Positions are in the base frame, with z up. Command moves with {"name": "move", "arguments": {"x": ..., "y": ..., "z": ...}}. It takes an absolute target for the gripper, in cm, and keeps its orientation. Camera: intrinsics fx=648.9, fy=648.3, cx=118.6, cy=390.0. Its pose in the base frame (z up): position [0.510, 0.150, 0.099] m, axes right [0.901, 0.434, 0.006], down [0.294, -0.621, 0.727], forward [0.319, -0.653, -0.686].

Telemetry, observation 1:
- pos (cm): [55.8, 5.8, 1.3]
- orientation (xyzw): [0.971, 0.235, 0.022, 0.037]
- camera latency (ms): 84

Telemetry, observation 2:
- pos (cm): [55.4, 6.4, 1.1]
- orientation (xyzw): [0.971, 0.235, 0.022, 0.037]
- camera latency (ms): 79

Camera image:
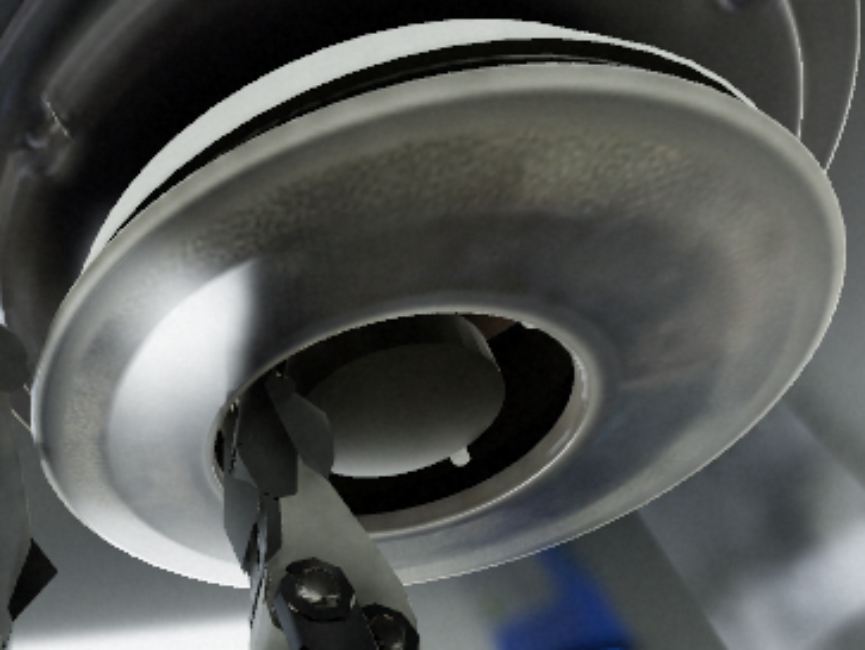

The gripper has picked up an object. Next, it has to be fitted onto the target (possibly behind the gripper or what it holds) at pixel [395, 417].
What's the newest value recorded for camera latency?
79 ms
